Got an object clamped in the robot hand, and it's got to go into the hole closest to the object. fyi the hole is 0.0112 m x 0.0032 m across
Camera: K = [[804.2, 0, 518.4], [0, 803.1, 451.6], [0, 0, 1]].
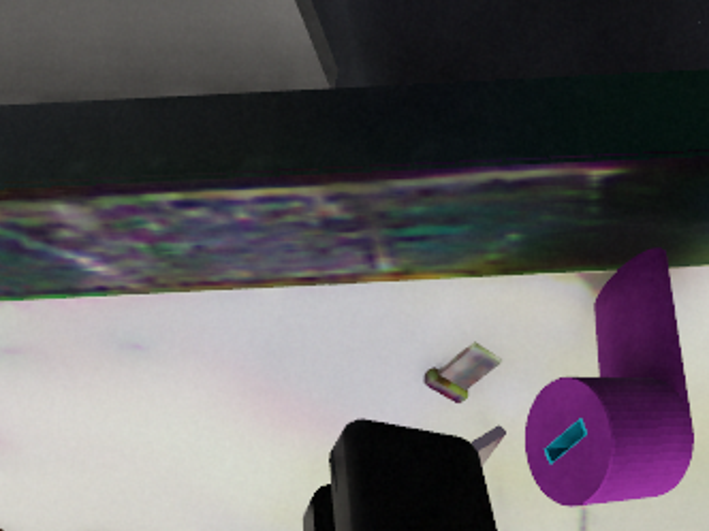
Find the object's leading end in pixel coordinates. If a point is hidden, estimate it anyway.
[490, 446]
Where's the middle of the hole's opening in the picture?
[565, 441]
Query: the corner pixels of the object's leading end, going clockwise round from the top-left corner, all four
[499, 424], [507, 432], [482, 467], [474, 460]
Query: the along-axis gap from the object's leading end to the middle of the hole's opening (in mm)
19 mm
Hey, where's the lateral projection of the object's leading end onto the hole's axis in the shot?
[484, 446]
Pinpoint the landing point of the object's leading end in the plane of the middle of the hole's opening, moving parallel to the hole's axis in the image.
[572, 442]
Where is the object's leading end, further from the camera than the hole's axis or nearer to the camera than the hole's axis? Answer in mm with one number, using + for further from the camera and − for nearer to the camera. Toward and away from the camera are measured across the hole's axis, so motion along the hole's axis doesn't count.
-2
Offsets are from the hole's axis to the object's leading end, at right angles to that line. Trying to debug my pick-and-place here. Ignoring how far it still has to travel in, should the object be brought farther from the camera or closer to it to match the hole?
Farther
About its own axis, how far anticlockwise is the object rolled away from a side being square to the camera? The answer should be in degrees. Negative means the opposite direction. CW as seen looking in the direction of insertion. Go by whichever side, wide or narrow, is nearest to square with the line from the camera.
17
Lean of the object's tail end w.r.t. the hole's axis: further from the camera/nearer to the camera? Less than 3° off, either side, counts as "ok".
nearer
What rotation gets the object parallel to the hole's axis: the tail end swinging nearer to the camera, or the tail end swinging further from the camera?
further
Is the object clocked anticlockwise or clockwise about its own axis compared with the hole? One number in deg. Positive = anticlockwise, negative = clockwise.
10
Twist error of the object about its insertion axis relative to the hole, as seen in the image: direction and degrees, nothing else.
counterclockwise 10°
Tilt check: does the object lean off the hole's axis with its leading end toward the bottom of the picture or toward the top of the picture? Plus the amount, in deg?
up, 19°
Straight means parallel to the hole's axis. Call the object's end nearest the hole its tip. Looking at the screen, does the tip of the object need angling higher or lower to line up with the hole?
Lower
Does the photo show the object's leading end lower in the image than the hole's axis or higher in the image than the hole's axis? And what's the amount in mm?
0 mm
